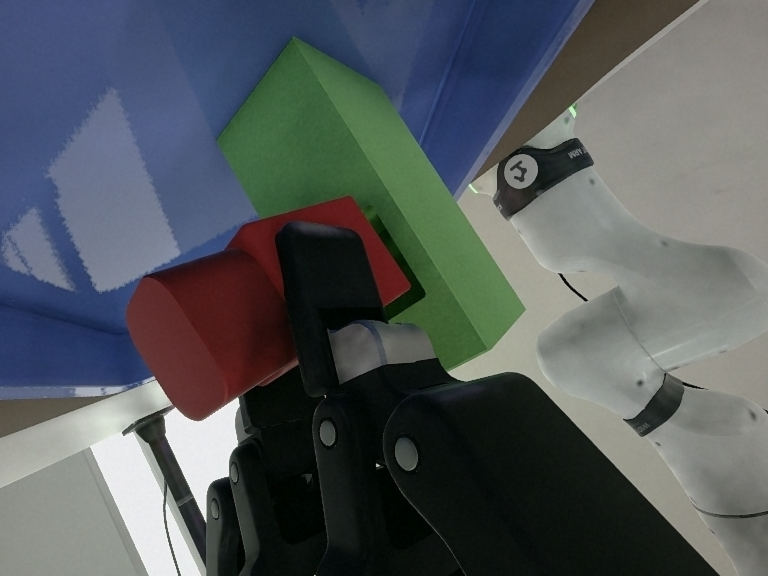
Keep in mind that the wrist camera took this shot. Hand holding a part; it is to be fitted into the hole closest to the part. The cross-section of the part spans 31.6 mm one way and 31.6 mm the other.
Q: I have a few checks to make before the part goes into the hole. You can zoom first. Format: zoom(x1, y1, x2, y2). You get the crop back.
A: zoom(90, 100, 470, 480)
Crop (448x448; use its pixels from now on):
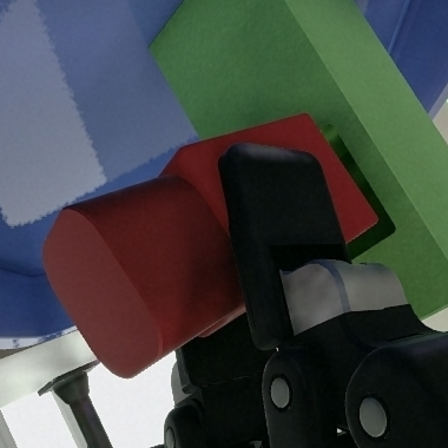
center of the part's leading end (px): (306, 196)
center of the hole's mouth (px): (319, 208)
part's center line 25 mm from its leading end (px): (235, 230)
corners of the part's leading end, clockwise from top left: (307, 109), (381, 220), (305, 269), (243, 176)
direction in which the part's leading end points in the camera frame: [0.55, -0.34, 0.76]
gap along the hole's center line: 5.5 mm
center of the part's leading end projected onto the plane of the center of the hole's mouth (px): (317, 194)
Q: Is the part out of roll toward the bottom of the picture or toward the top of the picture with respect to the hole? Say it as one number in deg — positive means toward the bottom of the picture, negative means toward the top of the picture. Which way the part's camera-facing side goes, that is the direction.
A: +1
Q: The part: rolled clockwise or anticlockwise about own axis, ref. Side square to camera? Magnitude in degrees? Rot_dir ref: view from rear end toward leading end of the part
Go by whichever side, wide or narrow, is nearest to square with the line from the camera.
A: anticlockwise, 10°
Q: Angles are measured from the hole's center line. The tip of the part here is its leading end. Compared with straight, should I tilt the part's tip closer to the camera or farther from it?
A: Farther from the camera.
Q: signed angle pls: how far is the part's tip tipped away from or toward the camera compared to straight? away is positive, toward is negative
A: -8°
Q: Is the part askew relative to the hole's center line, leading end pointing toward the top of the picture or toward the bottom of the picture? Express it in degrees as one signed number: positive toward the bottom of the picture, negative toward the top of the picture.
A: -10
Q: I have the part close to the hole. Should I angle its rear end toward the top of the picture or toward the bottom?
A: Top
